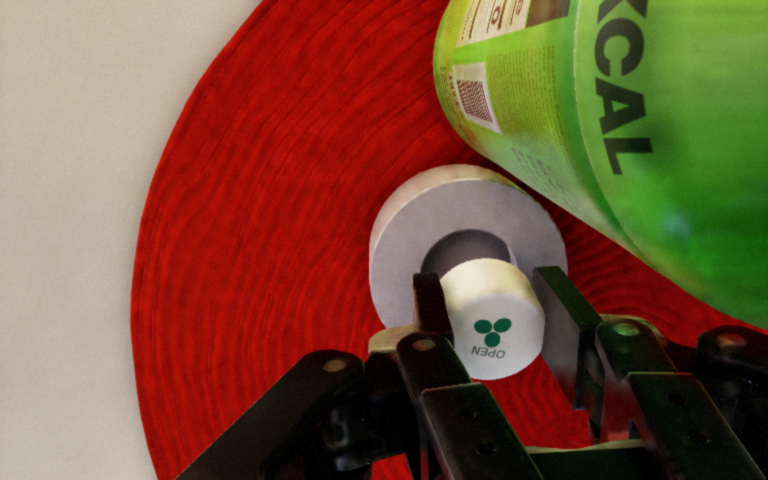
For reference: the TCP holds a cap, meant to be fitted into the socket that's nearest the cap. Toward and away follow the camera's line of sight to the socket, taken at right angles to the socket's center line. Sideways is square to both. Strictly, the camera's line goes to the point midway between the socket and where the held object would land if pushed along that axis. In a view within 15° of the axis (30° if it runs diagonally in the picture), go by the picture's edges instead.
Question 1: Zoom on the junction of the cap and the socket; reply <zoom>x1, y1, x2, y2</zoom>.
<zoom>370, 200, 580, 410</zoom>
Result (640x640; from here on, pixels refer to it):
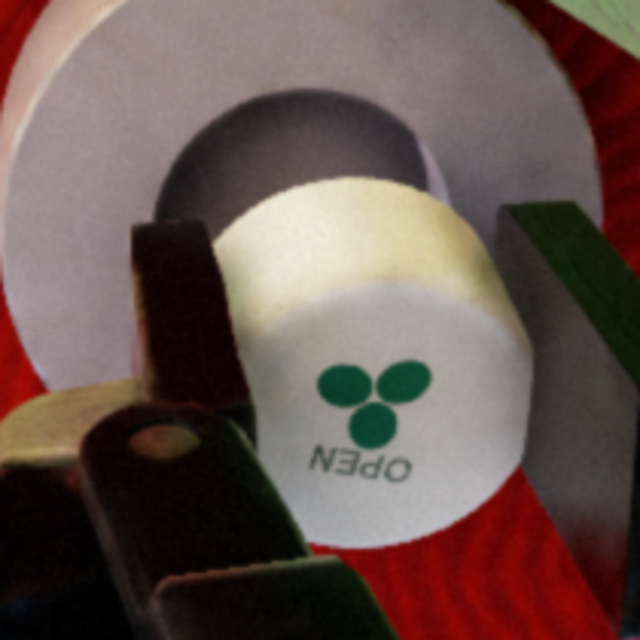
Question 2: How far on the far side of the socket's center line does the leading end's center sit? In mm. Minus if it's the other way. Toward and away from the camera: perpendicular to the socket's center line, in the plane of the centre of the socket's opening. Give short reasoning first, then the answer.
Leading end at (338, 312), socket at (301, 234)
Gap along the axis ≈ 17.2 mm
Pushed straight in, it lands at (308, 252)
Its miss has a component of 19.7 px away from the camera
Scale that way ≈ 9.07 px/mm
Offset = 19.7 / 9.07 = 2.2 mm
So: 2.2
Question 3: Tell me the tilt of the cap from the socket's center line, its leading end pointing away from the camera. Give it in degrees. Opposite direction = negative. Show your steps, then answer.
If it were straight, the cap would be seen about 23° from end-on
It's seen about 34° from end-on
Its rear end leans 34 - 23 = 11° away from the camera, so its leading end points towards the camera
So: -11
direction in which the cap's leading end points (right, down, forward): [-0.04, -0.44, 0.90]
